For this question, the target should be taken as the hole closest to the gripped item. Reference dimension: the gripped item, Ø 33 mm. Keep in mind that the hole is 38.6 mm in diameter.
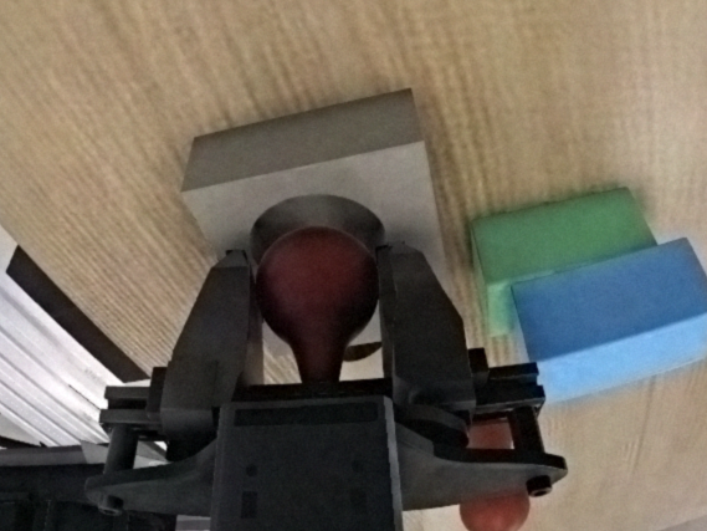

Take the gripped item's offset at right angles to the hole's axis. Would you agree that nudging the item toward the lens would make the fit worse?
No
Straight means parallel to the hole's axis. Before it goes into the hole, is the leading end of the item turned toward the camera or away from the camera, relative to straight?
away
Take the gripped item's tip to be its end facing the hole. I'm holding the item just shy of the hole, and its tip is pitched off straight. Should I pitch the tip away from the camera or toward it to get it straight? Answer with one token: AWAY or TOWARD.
TOWARD
